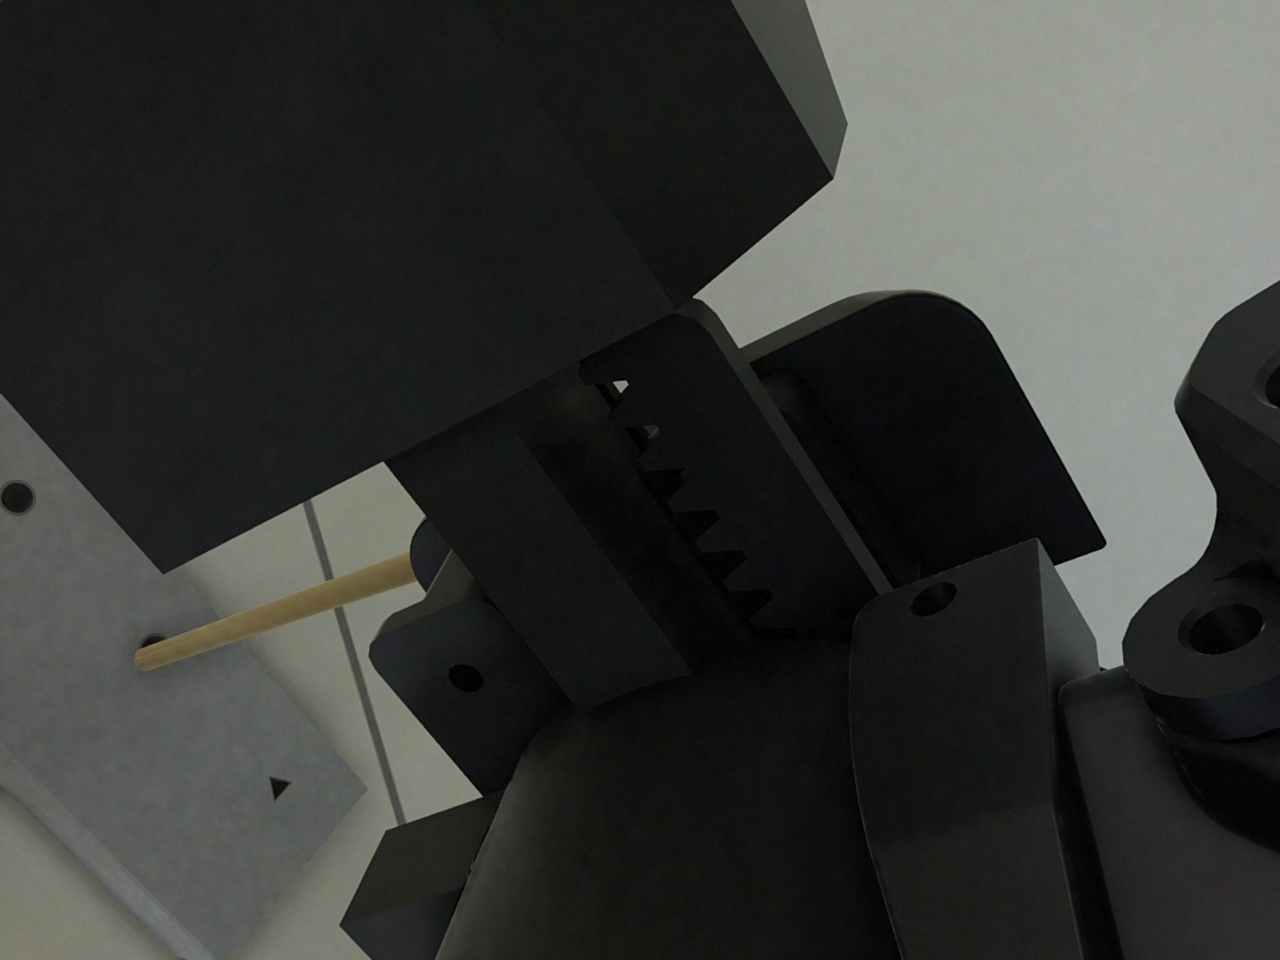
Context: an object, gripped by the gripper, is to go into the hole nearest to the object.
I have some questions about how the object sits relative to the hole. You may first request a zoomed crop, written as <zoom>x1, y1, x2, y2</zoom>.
<zoom>40, 570, 210, 740</zoom>
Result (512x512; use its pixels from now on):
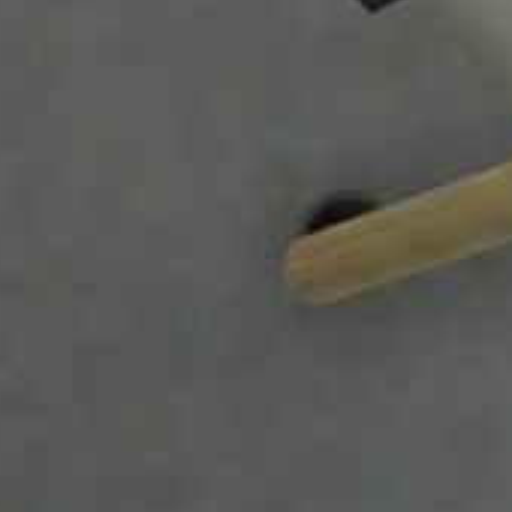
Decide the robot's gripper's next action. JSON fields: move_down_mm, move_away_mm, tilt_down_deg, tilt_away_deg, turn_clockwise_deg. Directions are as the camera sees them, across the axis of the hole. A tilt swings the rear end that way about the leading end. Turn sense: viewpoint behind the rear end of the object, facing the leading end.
{"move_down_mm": -2.0, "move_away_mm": 7.1, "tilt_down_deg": 9, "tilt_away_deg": -8, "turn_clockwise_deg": 0}
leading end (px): (309, 271)
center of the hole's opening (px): (346, 241)
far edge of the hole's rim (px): (388, 239)
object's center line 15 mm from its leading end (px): (426, 231)
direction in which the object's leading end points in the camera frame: [-0.77, 0.27, 0.58]
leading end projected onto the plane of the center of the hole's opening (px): (254, 275)
